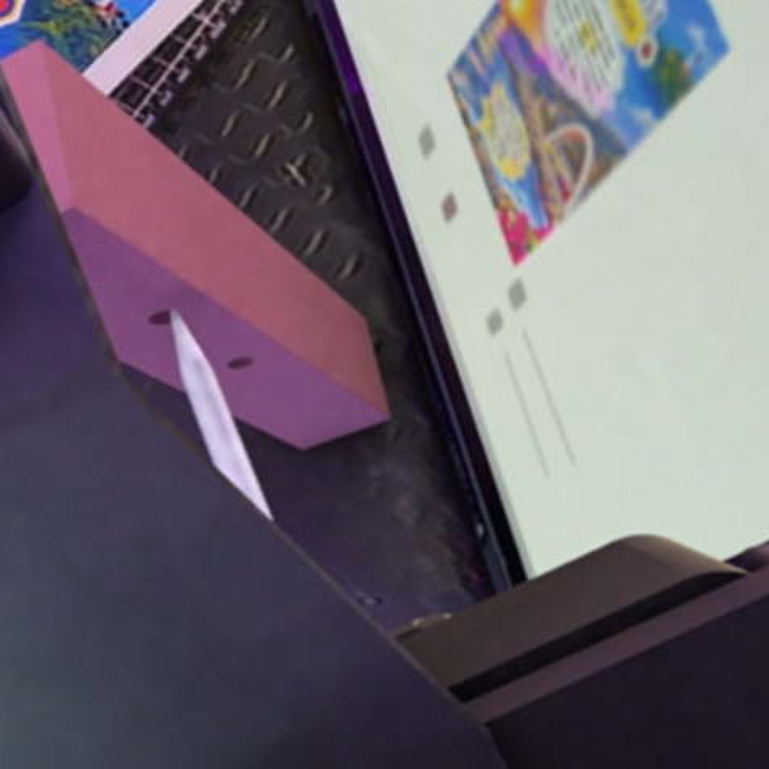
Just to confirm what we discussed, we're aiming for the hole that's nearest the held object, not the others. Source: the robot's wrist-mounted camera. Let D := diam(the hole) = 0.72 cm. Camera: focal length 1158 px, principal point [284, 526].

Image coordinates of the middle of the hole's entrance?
[164, 317]
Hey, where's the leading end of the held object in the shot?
[172, 310]
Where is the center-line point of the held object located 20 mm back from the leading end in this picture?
[198, 377]
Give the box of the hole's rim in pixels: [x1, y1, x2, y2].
[147, 310, 180, 325]
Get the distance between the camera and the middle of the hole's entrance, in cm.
25.6 cm
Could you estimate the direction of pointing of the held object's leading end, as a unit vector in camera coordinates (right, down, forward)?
[-0.31, -0.77, 0.56]
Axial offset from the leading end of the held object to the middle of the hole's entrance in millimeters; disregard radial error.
3.1 mm
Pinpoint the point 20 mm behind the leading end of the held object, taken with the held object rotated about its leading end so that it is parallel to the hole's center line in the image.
[191, 399]
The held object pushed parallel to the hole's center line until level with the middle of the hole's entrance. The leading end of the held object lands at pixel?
[169, 297]
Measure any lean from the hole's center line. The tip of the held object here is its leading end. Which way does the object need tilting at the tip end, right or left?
Right
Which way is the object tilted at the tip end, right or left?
Left
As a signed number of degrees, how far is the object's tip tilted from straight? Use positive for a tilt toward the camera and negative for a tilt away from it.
-21°
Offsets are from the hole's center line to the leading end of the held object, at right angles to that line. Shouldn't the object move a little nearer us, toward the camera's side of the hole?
No
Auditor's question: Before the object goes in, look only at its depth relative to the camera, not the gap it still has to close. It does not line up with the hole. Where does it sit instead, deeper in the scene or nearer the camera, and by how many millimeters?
Nearer the camera, 9.2 mm
